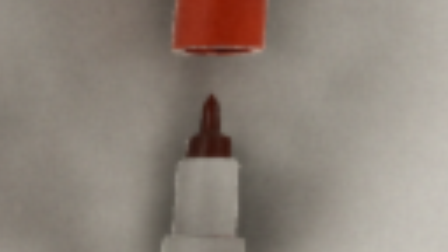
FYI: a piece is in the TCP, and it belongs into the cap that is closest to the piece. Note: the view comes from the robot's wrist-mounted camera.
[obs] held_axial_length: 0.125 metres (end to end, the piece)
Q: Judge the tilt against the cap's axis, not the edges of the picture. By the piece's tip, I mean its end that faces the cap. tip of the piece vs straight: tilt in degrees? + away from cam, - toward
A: +8°
